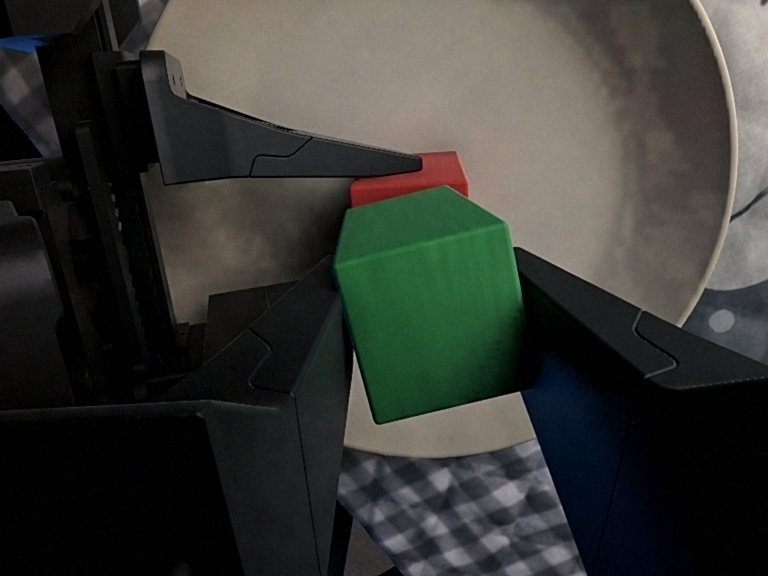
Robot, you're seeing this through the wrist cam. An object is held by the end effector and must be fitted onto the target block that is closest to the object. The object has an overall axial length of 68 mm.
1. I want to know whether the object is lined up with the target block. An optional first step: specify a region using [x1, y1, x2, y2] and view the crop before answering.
[210, 150, 560, 500]
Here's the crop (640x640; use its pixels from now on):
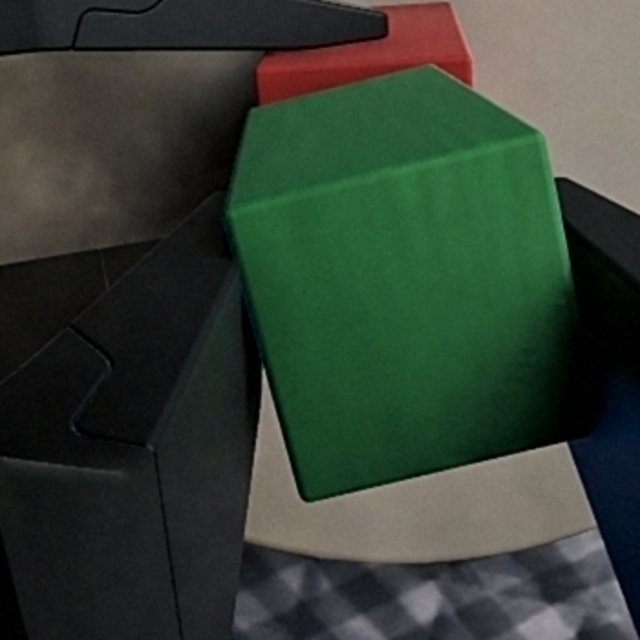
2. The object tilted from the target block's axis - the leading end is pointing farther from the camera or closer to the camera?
Farther
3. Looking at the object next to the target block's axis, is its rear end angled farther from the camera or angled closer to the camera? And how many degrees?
Closer, 7°
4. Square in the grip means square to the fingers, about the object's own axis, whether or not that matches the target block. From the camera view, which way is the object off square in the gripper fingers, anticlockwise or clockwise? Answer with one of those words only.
anticlockwise
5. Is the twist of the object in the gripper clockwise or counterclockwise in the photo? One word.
counterclockwise
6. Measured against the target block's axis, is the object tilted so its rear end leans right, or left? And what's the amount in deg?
Right, 6°
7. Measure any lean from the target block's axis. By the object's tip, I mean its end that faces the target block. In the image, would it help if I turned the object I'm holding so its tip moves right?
Yes
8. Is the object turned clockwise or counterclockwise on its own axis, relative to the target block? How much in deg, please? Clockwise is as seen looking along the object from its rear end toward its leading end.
Counterclockwise, 10°
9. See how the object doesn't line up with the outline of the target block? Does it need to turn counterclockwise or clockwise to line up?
clockwise
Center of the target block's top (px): (367, 168)
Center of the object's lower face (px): (362, 179)
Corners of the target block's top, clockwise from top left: (250, 67), (473, 54), (477, 264), (270, 272)
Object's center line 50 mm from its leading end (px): (397, 271)
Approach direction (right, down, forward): [0.08, -0.36, 0.93]
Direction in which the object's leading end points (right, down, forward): [-0.03, -0.25, 0.97]
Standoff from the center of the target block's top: 3.8 mm
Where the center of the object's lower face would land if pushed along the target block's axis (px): (363, 172)
